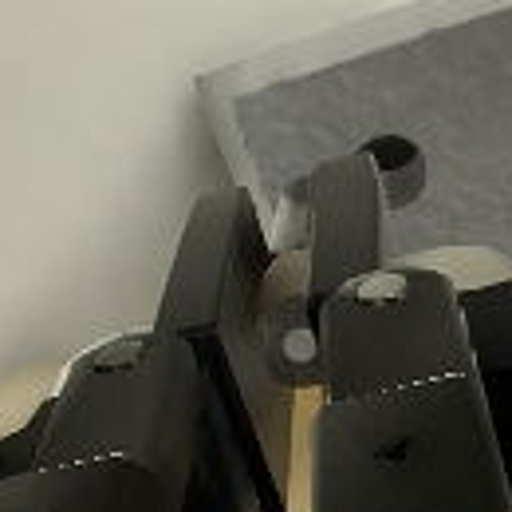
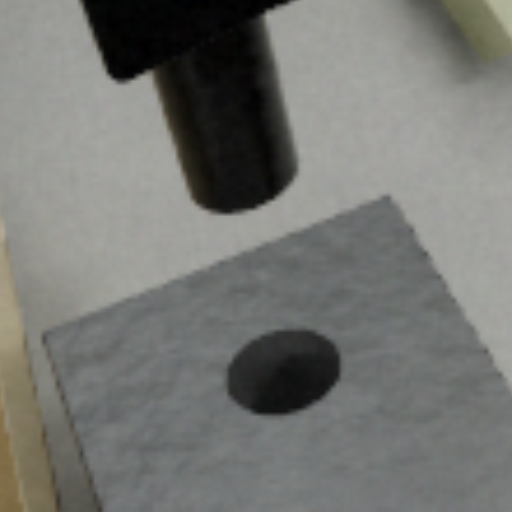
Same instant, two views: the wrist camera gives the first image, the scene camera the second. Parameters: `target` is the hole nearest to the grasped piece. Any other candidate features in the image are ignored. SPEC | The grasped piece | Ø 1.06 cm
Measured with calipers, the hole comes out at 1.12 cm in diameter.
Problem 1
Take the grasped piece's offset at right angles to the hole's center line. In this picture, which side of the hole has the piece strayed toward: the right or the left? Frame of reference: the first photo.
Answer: It has strayed toward the left.
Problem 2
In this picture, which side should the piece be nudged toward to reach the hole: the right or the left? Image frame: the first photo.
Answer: It should be nudged toward the right.
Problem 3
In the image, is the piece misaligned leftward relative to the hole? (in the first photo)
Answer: Yes
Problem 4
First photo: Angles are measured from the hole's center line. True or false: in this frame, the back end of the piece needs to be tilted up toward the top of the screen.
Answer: True
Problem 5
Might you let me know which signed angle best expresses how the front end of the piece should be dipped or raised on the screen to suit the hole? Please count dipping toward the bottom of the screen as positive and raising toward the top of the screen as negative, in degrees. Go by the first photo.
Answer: +1.7°
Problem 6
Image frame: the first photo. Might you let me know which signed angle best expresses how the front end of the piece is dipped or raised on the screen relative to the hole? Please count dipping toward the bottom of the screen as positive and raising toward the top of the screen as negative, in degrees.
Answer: -1.7°
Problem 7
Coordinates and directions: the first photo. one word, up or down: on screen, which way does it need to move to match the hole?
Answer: up
